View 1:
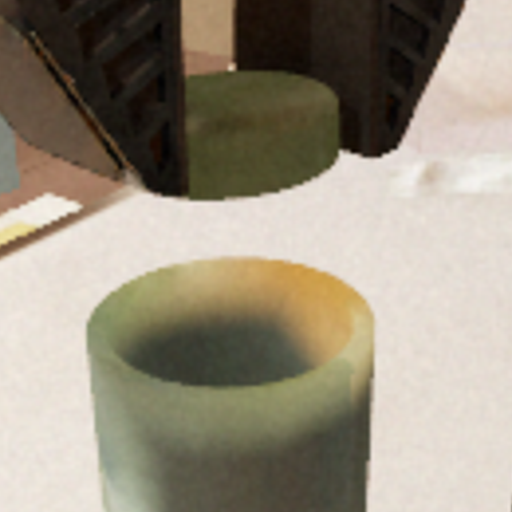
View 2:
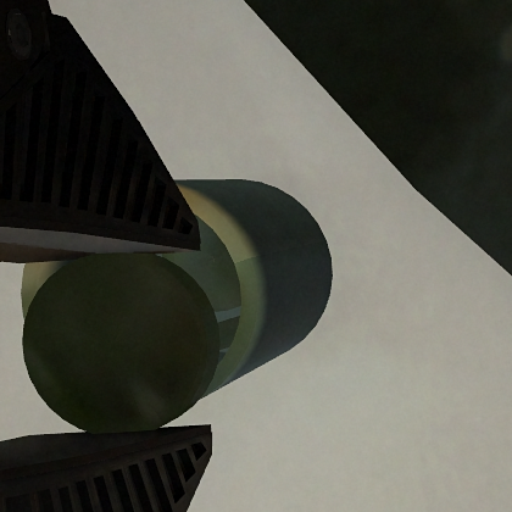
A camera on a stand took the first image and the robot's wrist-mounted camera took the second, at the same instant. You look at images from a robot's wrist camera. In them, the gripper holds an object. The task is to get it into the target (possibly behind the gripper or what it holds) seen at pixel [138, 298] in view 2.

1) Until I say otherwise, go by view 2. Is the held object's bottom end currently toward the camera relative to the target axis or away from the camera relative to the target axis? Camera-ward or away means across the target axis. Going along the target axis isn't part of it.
Toward
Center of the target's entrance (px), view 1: [230, 319]
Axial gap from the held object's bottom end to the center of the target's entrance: 25.7 mm
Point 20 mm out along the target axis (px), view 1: [225, 178]
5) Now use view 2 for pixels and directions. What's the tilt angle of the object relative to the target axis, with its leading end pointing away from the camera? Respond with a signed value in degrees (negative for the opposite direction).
-2.3
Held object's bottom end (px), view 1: [227, 158]
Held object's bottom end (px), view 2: [131, 339]
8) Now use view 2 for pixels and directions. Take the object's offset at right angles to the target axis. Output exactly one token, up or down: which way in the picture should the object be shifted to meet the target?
up
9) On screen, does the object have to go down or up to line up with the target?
Up
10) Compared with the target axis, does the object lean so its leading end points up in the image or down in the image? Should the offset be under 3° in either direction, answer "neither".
neither
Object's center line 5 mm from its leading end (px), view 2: [118, 344]
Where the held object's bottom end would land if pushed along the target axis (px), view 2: [183, 321]
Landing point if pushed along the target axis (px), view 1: [234, 351]
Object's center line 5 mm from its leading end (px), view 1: [224, 117]
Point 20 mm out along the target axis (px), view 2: [94, 309]
